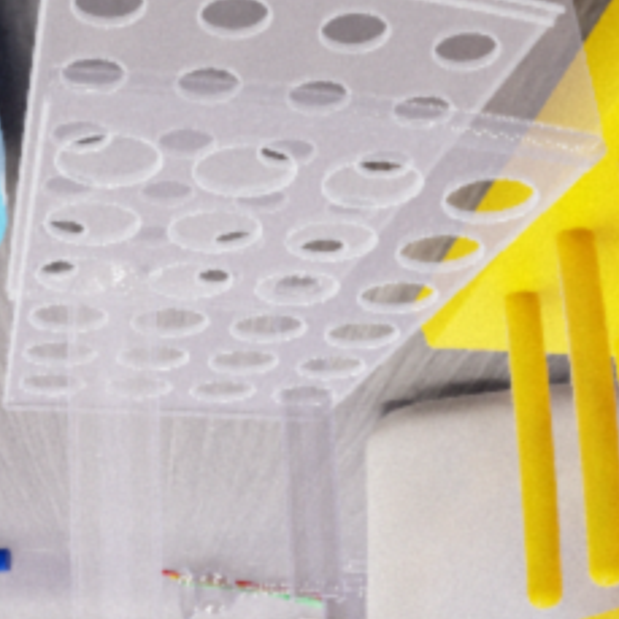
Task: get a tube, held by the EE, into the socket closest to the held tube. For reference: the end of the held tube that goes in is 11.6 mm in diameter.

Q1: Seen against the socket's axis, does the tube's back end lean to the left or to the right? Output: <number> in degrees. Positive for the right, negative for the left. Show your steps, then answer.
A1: Leading end at [110, 258]
30 mm back along its center line: [115, 487]
If it were straight, that would be at [111, 480]
The difference has a component of 3.4 px to the right
At about 7.92 px/mm, that's 3.4 / 7.92 = 0.4 mm
Its back end leans asin(0.4 / 30) = 1° that way, so its leading end points to the left
Answer: 1
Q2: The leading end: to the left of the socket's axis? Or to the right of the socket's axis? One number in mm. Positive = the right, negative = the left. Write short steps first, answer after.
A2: Leading end at [110, 258], socket at [108, 162]
Gap along the axis ≈ 13.7 mm
Pushed straight in, it lands at [110, 168]
Its miss has a component of 1.6 px to the right
Scale that way ≈ 7.45 px/mm
Offset = 1.6 / 7.45 = 0.2 mm
Answer: 0.2
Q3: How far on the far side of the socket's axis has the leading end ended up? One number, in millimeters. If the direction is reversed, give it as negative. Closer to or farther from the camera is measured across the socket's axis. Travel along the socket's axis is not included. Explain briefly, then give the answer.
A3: Leading end at [110, 258], socket at [108, 162]
Gap along the axis ≈ 13.7 mm
Pushed straight in, it lands at [110, 168]
Its miss has a component of 6.1 px further from the camera
Scale that way ≈ 3.66 px/mm
Offset = 6.1 / 3.66 = 1.7 mm
Answer: 1.7
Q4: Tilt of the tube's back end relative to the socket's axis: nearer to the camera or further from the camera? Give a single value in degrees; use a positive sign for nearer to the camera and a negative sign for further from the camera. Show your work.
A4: If it were straight, the tube would be seen about 65° from end-on
It's seen about 79° from end-on
Its back end leans 79 - 65 = 14° further from the camera, so its leading end points nearer to the camera
Answer: -14
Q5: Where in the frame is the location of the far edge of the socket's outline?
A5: [109, 186]
